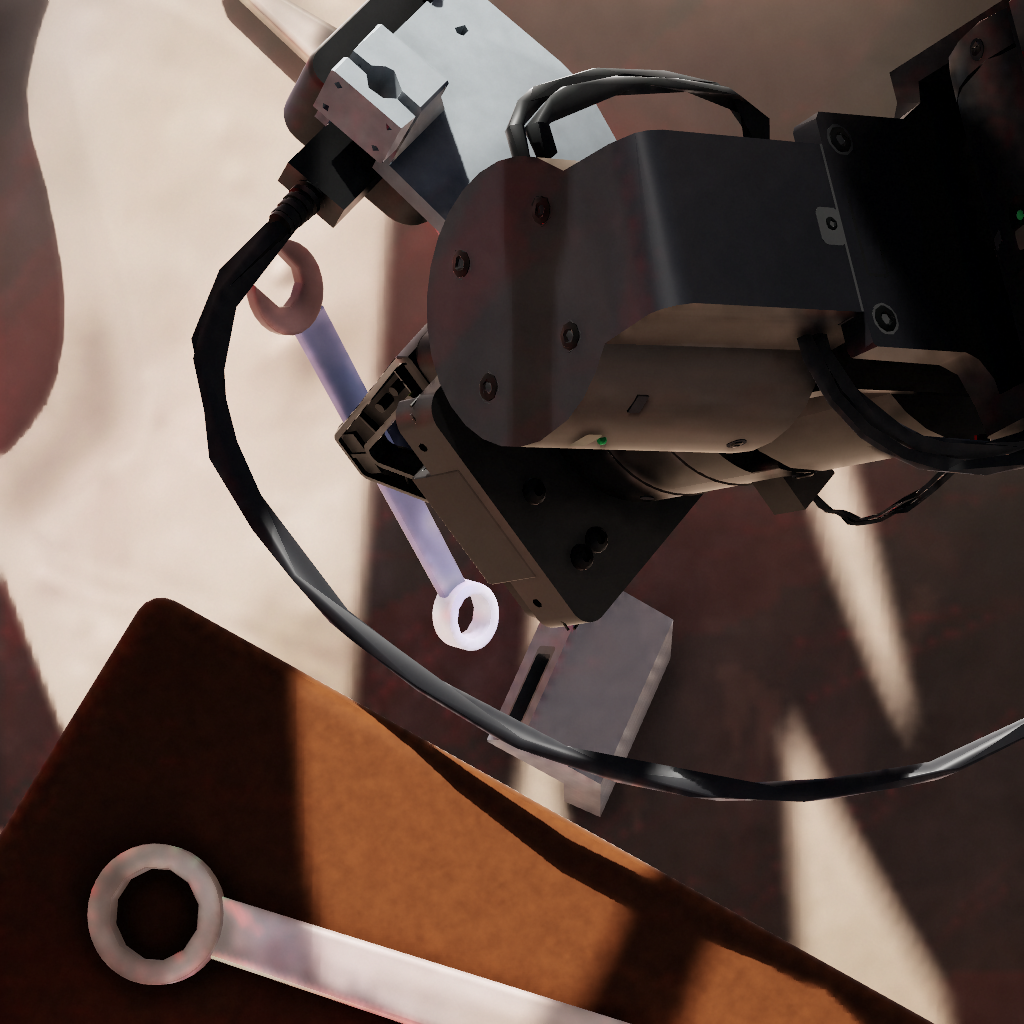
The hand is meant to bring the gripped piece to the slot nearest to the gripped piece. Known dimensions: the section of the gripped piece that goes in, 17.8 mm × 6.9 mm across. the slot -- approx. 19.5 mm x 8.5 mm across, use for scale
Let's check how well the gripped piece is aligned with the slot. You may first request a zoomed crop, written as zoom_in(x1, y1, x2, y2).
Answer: zoom_in(260, 460, 610, 810)
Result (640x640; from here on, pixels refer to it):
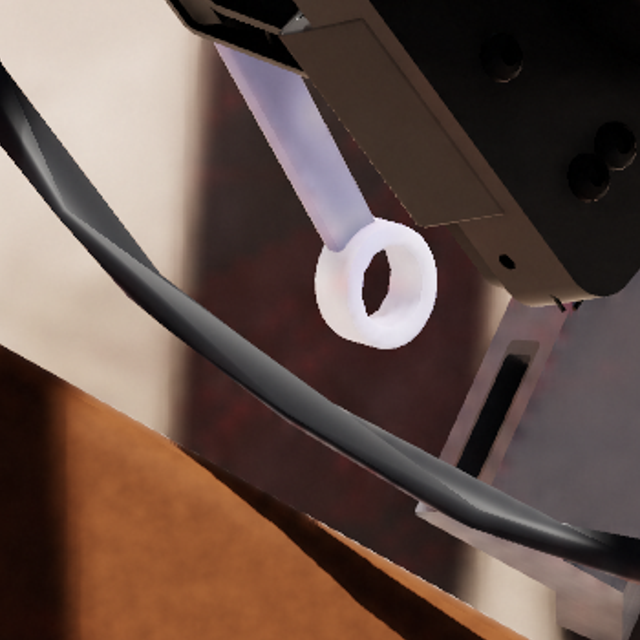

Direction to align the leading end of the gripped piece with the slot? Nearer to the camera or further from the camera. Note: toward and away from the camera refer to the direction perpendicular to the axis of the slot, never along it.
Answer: Nearer

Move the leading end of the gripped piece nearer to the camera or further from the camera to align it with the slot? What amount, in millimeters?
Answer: Nearer, 6 mm

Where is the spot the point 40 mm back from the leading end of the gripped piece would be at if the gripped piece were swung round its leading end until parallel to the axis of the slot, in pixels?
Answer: (162, 196)

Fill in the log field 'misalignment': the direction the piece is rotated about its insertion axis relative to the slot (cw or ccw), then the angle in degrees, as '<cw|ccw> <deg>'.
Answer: ccw 8

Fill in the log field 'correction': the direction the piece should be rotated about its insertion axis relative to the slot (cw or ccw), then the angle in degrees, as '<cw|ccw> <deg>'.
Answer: cw 8

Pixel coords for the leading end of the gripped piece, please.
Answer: (403, 330)

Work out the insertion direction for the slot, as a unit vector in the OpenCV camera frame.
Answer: [0.81, 0.47, 0.36]

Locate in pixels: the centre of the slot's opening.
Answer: (491, 416)

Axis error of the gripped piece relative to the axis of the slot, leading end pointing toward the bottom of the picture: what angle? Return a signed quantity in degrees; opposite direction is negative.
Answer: 27

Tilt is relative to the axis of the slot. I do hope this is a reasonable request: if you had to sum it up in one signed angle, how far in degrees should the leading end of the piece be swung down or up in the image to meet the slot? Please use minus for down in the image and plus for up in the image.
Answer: +27°

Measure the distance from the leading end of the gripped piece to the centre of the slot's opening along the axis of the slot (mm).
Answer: 15 mm

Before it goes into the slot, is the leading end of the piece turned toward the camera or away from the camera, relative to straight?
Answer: away

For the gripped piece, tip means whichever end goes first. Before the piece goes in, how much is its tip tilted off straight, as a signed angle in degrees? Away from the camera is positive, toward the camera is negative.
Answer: +15°

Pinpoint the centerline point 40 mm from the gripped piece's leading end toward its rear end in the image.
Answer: (283, 109)

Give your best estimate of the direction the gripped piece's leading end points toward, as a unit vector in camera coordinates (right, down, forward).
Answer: [0.40, 0.76, 0.51]

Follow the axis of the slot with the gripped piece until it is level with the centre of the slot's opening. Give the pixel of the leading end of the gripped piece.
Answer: (492, 380)
